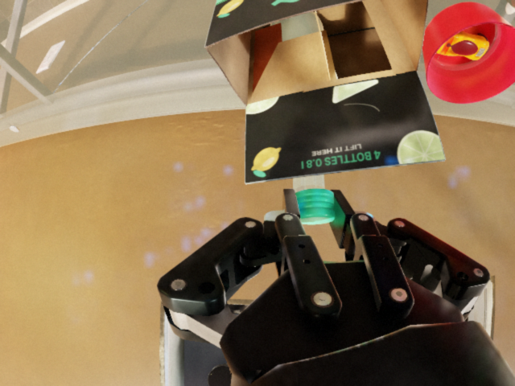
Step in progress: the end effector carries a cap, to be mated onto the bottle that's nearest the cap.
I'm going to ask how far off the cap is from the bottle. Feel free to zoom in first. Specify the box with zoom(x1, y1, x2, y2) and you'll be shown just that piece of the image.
zoom(260, 150, 360, 250)
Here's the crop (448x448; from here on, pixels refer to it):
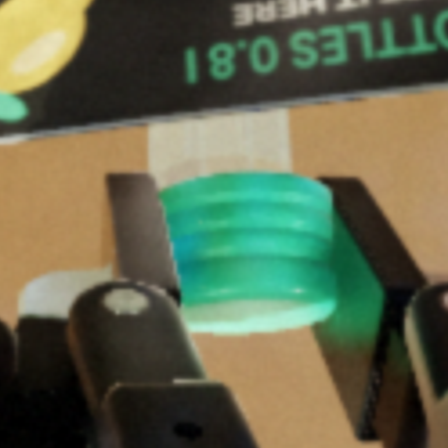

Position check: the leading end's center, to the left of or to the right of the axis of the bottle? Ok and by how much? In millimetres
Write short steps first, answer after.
Leading end at x=240, y=198, bottle at x=222, y=175
Gap along the axis ≈ 2.4 mm
Pushed straight on, it lands at x=240, y=181
Its miss has a component of 17.9 px to the right
Scale that way ≈ 7.17 px/mm
Offset = 17.9 / 7.17 = 2.5 mm
=> 2.5 mm right
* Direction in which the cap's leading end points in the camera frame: [0.02, -0.95, 0.31]
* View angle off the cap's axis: 73°
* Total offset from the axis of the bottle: 3.9 mm
